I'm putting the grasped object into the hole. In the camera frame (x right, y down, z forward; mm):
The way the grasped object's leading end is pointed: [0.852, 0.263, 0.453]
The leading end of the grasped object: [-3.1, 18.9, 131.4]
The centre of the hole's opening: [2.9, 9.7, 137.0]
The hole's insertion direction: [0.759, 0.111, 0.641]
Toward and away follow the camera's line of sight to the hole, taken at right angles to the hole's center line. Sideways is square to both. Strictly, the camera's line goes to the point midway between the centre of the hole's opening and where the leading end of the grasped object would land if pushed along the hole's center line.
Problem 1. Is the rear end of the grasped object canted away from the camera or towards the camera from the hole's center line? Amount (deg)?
Away, 12°
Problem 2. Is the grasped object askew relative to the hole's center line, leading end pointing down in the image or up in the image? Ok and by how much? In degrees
Down, 10°
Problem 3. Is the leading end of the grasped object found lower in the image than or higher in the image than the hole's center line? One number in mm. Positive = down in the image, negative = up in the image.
10
